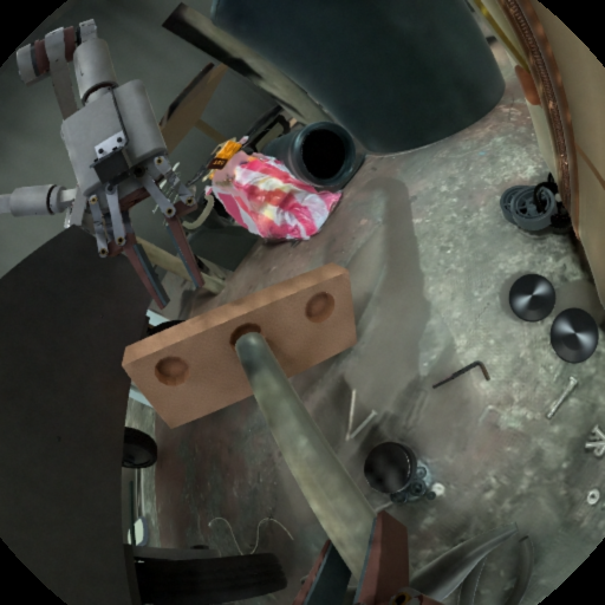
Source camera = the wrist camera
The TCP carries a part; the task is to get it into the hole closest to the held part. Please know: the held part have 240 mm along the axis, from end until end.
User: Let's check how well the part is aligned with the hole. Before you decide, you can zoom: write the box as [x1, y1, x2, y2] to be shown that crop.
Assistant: [160, 280, 320, 440]
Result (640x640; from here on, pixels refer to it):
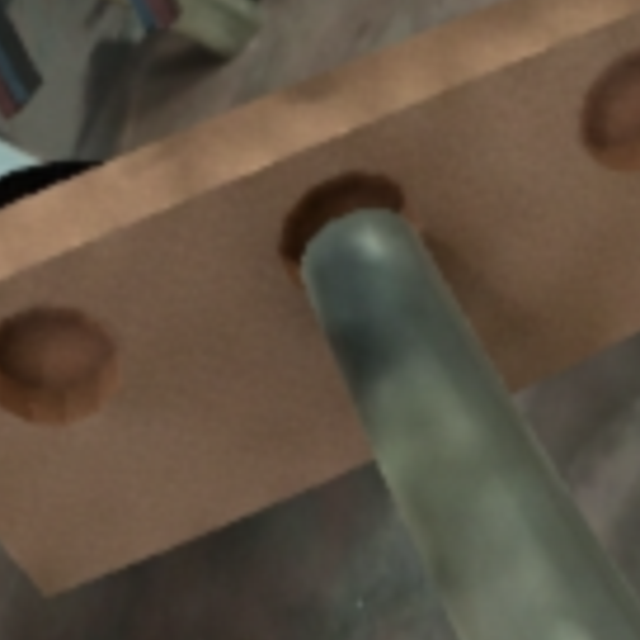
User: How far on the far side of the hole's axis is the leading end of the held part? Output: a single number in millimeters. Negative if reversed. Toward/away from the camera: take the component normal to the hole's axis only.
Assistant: 0
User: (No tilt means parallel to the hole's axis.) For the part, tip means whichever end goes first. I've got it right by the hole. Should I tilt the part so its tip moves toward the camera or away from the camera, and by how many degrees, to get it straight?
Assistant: Tip away from the camera, 11°
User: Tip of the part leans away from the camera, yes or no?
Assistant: No
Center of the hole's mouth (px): (351, 238)
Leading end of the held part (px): (358, 253)
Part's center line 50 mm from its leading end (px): (436, 426)
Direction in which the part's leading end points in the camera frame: [-0.43, -0.55, 0.72]
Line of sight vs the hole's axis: 34 degrees
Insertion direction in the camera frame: [-0.43, -0.38, 0.82]
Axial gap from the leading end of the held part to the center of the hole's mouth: 6 mm
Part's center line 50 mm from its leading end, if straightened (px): (433, 390)
